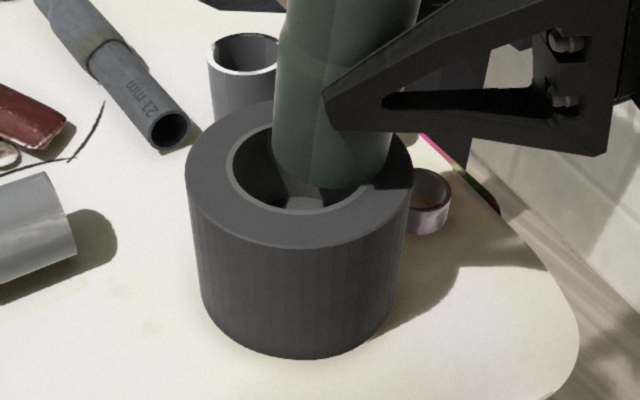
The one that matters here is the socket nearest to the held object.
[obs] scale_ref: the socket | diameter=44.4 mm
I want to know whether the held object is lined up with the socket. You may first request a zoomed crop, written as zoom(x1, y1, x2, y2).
zoom(220, 0, 550, 330)
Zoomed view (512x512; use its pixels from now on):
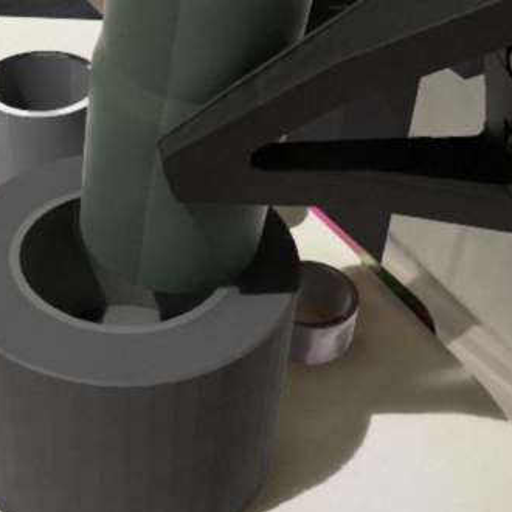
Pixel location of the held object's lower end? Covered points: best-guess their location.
(170, 225)
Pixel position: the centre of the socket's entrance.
(123, 254)
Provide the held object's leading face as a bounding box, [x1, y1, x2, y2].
[79, 164, 259, 293]
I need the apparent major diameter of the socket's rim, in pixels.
208
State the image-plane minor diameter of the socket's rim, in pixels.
134
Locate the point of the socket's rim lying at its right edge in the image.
(227, 256)
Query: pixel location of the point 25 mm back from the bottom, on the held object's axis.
(183, 139)
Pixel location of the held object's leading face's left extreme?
(79, 218)
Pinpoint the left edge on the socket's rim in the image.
(19, 251)
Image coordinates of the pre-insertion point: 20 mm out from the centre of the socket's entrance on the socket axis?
(124, 178)
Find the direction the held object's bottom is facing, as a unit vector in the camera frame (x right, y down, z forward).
[-0.10, 0.63, 0.77]
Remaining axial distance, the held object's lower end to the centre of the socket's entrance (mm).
2.7 mm
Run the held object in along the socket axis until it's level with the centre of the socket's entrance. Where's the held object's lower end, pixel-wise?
(169, 235)
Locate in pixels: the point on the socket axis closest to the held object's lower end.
(123, 244)
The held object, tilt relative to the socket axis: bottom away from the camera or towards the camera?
away
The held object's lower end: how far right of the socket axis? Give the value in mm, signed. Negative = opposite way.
+9.8
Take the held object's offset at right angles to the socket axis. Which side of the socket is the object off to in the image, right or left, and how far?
Right, 9.8 mm
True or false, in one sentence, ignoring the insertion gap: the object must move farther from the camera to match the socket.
False, it must not move farther from the camera.
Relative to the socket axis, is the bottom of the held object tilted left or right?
left
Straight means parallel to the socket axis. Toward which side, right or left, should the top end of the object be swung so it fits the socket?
left
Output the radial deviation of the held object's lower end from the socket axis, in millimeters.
11.8
